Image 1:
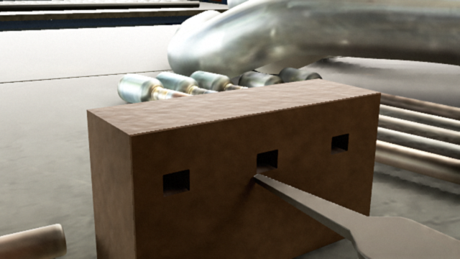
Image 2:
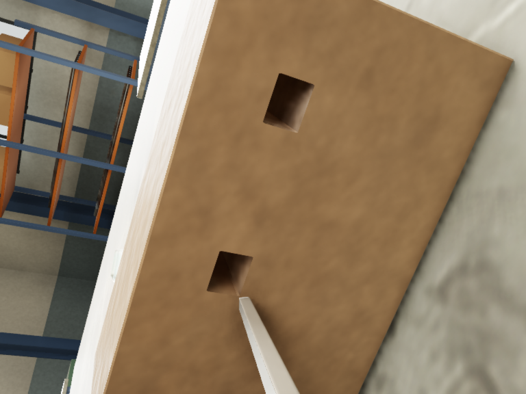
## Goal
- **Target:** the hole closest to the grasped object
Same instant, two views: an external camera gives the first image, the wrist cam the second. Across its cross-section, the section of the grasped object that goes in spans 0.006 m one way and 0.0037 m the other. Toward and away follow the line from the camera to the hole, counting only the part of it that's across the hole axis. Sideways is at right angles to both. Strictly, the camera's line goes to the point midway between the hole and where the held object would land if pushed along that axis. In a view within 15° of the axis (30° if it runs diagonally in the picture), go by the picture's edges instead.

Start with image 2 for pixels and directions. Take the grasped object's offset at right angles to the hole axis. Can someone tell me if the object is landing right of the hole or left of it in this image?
It's landing right of it.
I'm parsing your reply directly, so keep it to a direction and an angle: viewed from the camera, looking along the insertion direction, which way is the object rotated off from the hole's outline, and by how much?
counterclockwise 17°
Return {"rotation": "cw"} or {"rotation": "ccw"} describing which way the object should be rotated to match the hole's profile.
{"rotation": "cw"}
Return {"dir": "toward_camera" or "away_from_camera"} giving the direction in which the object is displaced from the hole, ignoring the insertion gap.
{"dir": "away_from_camera"}
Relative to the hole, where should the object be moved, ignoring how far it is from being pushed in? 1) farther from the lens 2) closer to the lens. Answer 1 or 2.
2
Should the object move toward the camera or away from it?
toward
